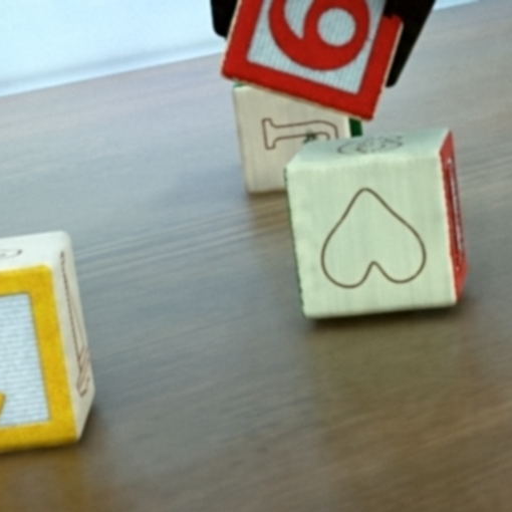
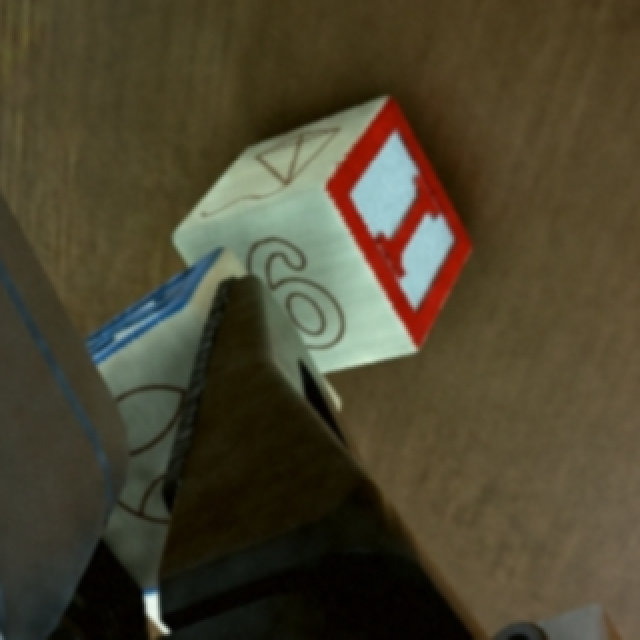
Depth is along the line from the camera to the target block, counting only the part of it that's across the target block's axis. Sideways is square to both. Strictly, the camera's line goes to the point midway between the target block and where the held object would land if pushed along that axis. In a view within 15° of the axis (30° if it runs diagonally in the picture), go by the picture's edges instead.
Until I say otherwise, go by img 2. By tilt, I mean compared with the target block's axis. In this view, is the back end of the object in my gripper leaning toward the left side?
No

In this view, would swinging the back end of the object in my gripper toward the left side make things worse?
No

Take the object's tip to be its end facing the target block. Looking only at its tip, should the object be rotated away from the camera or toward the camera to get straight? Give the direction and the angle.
Toward the camera, 25°

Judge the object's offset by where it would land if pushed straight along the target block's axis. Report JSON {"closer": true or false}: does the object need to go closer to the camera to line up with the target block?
{"closer": true}

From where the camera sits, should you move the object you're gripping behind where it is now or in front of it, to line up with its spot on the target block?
In front

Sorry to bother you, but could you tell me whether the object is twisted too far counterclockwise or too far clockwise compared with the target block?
Counterclockwise

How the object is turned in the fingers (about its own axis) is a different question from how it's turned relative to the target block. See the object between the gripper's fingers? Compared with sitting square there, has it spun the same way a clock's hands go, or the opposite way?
It has spun the opposite way to a clock's hands, by 9°.

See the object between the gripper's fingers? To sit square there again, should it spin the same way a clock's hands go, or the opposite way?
It should spin the same way as a clock's hands, by 9°.

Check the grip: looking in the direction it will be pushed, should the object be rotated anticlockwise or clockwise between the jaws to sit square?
It should be rotated clockwise between the jaws.

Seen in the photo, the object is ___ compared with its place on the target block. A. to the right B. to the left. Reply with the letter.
B
